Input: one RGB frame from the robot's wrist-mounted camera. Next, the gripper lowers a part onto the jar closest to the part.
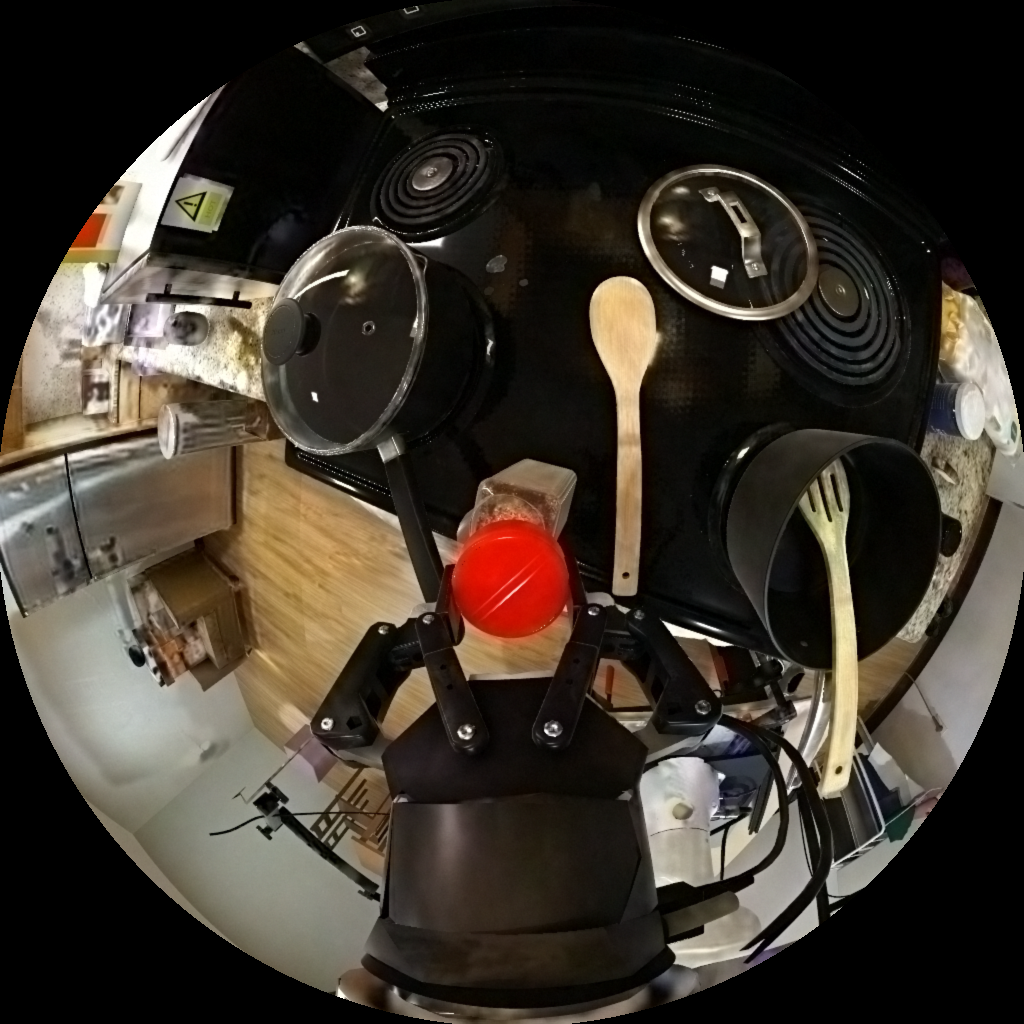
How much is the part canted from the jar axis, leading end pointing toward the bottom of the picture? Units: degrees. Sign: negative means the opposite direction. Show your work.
Leading end at [511, 572]
20 mm back along its center line: [510, 588]
If it were straight, that would be at [499, 589]
The difference has a component of 2.1 px toward the top of the picture
At about 1.86 px/mm, that's 2.1 / 1.86 = 1.1 mm
Its back end leans asin(1.1 / 20) = 3° that way, so its leading end points toward the bottom of the picture
Answer: 3

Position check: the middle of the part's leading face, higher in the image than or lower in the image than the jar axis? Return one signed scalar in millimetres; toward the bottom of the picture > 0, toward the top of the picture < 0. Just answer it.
3.3

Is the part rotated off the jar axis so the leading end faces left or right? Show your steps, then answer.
Leading end at [511, 572]
20 mm back along its center line: [510, 588]
If it were straight, that would be at [499, 589]
The difference has a component of 11.0 px right
At about 2.05 px/mm, that's 11.0 / 2.05 = 5.4 mm
Its back end leans asin(5.4 / 20) = 16° that way, so its leading end points left
Answer: left

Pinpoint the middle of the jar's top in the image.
[495, 545]

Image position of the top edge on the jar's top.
[494, 503]

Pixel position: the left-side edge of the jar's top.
[456, 540]

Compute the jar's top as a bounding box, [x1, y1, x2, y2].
[456, 503, 536, 583]

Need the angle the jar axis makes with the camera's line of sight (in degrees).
29 deg

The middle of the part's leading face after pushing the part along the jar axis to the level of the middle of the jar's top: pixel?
[524, 553]
